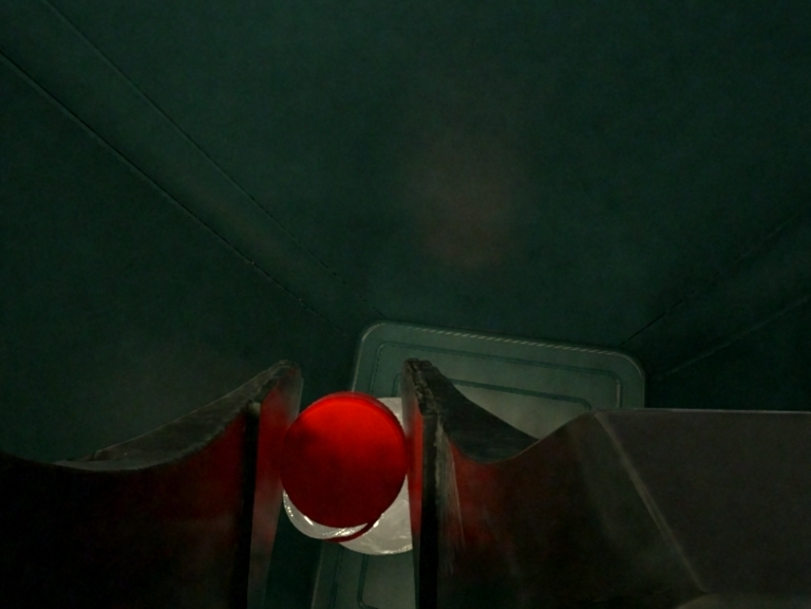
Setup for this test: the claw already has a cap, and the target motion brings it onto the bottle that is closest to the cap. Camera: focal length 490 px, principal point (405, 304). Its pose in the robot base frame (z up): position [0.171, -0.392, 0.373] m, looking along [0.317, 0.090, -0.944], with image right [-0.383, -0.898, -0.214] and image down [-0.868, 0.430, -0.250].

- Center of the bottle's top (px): (322, 492)
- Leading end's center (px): (348, 451)
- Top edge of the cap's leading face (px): (337, 392)
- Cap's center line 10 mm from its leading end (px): (344, 459)
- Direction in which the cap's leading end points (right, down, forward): [-0.02, 0.09, 1.00]
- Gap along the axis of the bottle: 12 mm
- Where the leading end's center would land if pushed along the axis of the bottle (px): (361, 450)

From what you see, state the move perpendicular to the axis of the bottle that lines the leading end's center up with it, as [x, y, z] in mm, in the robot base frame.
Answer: [-6.2, 15.2, 0.0]

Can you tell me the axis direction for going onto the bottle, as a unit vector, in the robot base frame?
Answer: [0.00, 0.00, -1.00]

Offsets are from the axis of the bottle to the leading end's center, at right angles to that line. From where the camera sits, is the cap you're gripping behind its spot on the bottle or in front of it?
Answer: In front

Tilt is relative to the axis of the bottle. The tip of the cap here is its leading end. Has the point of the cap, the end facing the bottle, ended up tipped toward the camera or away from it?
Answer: Away from it

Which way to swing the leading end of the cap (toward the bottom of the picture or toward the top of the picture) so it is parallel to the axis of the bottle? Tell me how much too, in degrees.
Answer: 12° down

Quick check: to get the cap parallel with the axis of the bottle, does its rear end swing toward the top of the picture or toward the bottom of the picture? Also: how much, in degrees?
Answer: 12° up

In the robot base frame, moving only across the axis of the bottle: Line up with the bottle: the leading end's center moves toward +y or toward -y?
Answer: +y

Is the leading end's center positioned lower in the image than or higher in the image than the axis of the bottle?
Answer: Higher
